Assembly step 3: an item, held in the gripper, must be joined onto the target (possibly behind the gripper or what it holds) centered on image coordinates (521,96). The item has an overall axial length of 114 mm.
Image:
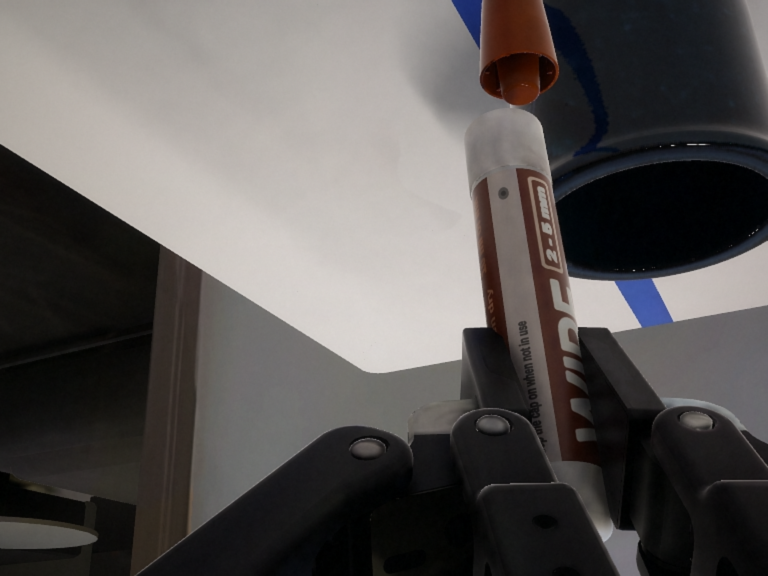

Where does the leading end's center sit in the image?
(502, 135)

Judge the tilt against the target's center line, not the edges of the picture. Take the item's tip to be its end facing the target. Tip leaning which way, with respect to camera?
Away from the camera.

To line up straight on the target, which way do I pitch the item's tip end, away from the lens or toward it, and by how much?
Toward the lens, 8°

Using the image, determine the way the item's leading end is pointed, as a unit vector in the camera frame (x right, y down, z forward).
[-0.04, -0.84, 0.54]

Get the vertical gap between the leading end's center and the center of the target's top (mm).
12.0 mm

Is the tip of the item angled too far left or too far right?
Too far left

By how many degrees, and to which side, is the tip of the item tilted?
3° to the left

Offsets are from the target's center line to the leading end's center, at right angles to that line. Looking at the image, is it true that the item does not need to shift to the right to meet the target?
No

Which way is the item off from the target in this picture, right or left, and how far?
Left, 5.0 mm

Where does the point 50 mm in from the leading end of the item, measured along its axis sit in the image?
(531, 326)

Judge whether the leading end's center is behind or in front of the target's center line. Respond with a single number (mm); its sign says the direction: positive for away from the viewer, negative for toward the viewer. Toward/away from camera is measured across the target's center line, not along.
-2.7

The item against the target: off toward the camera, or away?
toward the camera

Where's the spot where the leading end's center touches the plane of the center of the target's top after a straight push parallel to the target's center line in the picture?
(498, 92)
